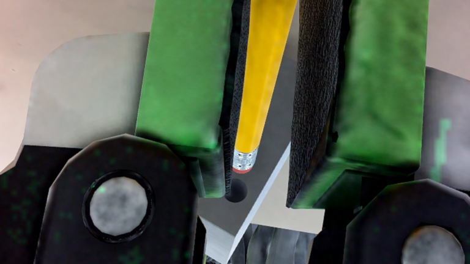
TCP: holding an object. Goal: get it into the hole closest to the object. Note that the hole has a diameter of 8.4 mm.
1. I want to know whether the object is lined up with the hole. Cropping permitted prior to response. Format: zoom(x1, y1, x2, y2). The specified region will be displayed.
zoom(170, 110, 310, 250)
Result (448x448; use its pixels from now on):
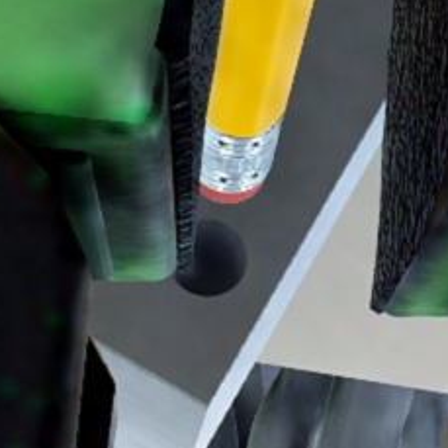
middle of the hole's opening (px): (207, 257)
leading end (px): (227, 171)
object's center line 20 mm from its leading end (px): (245, 79)
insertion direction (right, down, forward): [-0.08, 0.41, 0.91]
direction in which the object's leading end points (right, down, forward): [-0.06, 0.41, 0.91]
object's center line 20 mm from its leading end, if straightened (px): (249, 78)
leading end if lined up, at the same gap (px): (233, 150)
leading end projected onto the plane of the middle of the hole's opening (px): (201, 275)
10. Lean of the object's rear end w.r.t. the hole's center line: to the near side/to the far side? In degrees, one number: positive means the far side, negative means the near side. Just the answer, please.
0
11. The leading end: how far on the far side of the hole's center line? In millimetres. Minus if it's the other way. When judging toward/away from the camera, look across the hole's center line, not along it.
-2.0
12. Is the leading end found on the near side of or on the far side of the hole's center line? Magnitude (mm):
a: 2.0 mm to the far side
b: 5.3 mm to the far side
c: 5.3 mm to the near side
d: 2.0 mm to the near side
d
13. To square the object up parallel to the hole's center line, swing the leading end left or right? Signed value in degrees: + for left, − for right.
1
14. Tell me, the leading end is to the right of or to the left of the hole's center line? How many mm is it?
0.1 mm left
